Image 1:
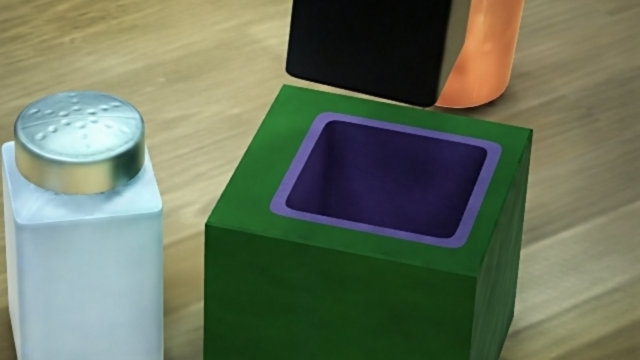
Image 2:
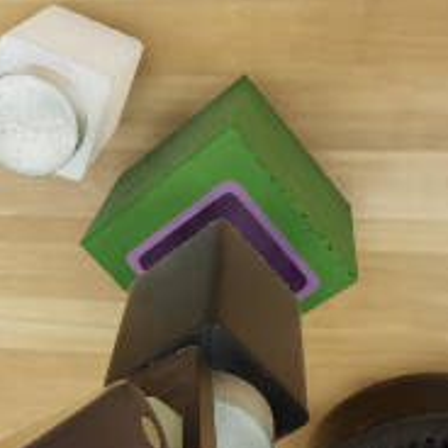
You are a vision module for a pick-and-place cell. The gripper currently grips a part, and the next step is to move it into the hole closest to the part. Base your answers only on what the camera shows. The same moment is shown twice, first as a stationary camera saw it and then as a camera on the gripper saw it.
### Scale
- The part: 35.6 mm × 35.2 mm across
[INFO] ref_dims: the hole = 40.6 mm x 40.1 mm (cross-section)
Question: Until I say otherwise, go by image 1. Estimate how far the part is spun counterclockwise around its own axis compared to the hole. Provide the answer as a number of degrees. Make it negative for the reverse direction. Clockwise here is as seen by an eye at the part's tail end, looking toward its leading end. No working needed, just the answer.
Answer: 0
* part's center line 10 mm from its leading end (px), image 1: (381, 22)
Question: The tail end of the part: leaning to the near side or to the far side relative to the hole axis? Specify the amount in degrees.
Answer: 1 degree to the far side
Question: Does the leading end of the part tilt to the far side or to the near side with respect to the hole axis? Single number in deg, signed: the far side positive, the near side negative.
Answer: -1
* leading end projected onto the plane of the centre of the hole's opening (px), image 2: (224, 248)
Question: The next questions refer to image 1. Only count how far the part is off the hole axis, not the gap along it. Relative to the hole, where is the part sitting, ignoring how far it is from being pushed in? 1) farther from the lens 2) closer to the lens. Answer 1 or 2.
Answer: 1
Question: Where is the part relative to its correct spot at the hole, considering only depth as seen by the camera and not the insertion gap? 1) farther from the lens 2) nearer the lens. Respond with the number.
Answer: 1
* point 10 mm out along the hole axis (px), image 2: (218, 287)
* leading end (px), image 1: (376, 59)
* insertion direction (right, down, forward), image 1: [-0.04, 0.82, 0.57]
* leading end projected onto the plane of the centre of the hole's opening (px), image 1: (370, 159)
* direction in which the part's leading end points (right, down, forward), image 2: [0.07, -0.54, 0.84]
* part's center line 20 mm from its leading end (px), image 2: (211, 332)
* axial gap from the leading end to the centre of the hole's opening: 28 mm
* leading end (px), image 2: (215, 292)
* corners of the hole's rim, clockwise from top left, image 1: (328, 118), (490, 147), (452, 240), (281, 207)
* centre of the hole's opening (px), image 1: (388, 177)
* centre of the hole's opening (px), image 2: (222, 271)
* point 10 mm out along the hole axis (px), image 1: (390, 141)
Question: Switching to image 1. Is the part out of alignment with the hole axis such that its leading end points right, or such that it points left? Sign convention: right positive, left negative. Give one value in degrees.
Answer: -4
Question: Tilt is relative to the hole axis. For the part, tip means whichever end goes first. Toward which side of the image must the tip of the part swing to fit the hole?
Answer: Right
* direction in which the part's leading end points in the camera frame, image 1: [-0.10, 0.83, 0.55]
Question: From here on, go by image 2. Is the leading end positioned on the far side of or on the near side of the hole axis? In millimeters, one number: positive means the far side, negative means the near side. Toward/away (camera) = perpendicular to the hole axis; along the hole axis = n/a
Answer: -8
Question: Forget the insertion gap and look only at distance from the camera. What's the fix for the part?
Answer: Move it away from the camera.
